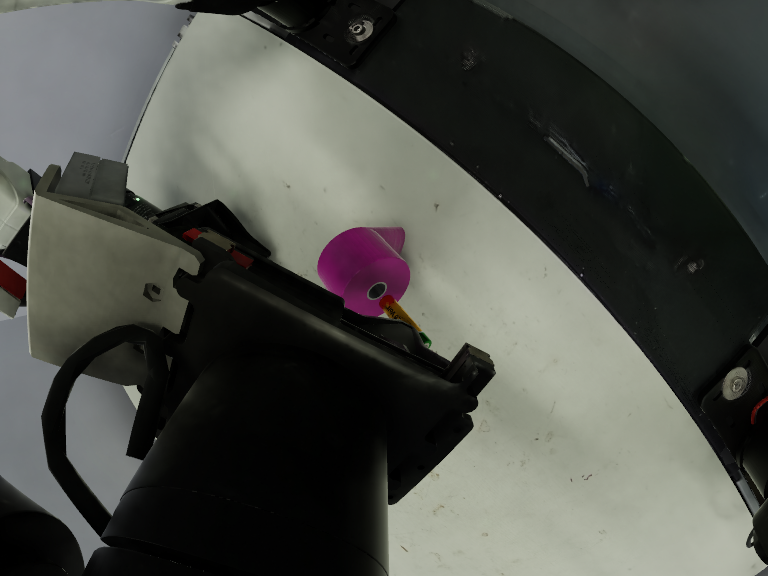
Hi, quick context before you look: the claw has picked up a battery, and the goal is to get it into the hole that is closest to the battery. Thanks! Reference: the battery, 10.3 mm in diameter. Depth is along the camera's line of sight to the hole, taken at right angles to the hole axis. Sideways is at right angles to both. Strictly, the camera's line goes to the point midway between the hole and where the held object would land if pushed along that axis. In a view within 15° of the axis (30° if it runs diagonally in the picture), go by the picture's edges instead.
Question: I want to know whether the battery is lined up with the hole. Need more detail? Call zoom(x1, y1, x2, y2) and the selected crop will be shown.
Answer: zoom(330, 260, 430, 360)
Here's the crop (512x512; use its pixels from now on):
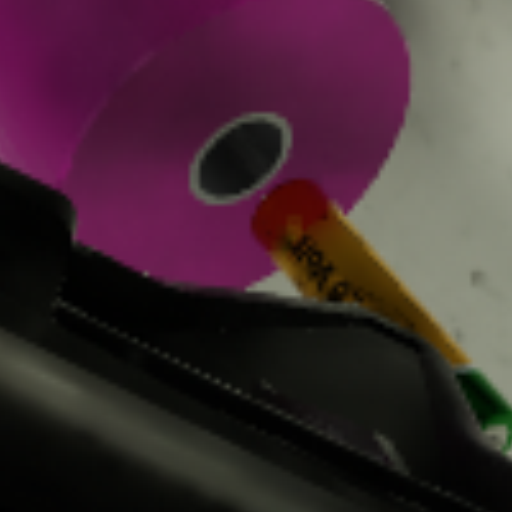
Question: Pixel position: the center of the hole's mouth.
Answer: [241, 159]
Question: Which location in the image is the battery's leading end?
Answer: [284, 209]
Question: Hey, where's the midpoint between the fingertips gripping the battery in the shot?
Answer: [302, 324]
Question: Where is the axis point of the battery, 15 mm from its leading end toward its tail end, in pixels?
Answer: [350, 286]
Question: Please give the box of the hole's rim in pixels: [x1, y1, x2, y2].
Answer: [197, 120, 283, 197]
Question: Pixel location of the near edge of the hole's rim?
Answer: [221, 135]
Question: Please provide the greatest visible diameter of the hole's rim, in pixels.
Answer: 98 px
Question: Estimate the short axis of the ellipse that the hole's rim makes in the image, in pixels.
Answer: 59 px
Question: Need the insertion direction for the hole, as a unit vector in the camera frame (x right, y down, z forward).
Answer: [-0.51, -0.62, 0.60]
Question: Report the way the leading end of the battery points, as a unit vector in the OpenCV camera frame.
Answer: [-0.50, -0.58, 0.64]
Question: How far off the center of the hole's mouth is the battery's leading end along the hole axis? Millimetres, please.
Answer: 10.2 mm
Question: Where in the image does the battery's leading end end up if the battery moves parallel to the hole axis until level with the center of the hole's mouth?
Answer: [242, 157]
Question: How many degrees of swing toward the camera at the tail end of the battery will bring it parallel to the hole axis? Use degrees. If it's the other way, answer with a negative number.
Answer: -3
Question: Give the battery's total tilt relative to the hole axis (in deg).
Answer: 3 degrees
